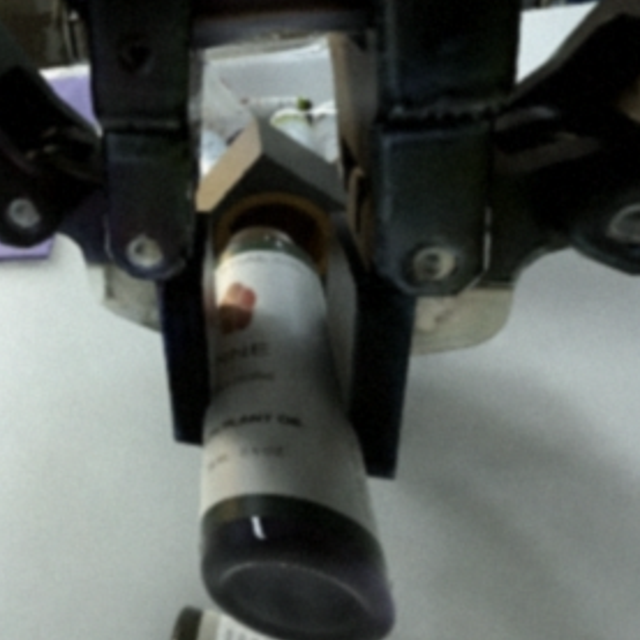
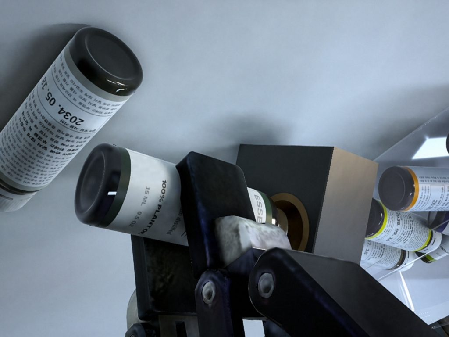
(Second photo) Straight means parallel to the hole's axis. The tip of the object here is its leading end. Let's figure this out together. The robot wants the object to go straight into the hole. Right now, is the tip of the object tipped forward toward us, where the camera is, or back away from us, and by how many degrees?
Forward toward us, 2 degrees.

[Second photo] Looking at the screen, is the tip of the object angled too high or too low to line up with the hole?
Too low

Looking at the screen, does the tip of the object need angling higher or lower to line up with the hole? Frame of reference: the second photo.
Higher

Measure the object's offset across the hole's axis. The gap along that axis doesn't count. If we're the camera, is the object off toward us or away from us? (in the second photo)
toward us

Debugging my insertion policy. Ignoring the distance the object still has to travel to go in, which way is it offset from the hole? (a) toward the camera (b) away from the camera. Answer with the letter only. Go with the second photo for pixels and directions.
a
